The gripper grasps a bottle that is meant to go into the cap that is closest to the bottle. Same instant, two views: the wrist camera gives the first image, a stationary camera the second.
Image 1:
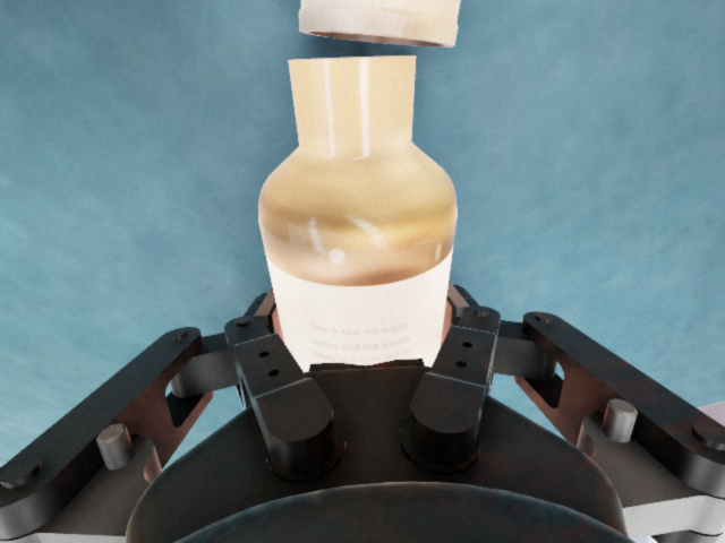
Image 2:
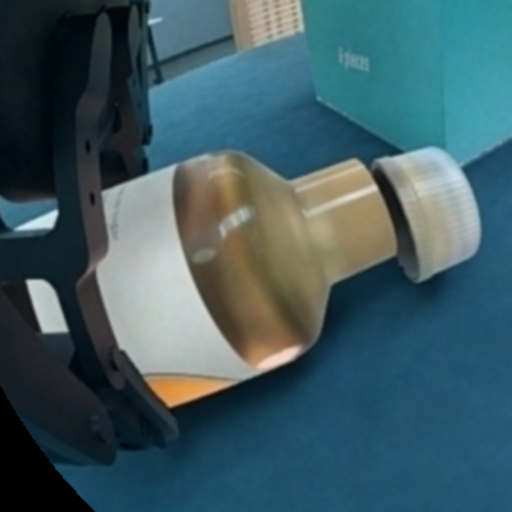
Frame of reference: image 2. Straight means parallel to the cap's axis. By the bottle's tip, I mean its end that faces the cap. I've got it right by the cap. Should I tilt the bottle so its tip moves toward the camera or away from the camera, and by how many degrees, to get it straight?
Tip toward the camera, 4°
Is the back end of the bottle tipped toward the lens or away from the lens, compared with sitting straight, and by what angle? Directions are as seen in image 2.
Toward the lens, 4°
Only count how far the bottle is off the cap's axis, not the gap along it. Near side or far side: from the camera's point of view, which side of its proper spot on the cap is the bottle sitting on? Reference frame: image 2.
Far side
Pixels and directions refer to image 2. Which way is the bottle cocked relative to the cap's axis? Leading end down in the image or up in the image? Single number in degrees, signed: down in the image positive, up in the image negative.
-4
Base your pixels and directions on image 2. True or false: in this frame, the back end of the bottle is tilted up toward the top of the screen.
False
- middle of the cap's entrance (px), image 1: [377, 39]
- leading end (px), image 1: [352, 57]
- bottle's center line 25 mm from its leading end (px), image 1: [355, 153]
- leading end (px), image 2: [371, 208]
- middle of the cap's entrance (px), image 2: [392, 222]
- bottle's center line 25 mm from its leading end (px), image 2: [299, 237]
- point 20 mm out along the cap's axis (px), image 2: [333, 242]
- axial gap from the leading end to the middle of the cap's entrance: 5 mm
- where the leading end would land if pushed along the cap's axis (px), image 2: [384, 204]
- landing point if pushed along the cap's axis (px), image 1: [353, 36]
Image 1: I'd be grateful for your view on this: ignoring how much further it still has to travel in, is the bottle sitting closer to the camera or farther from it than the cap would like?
closer
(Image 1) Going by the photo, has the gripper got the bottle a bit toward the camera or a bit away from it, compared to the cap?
A bit toward the camera, 3 mm.
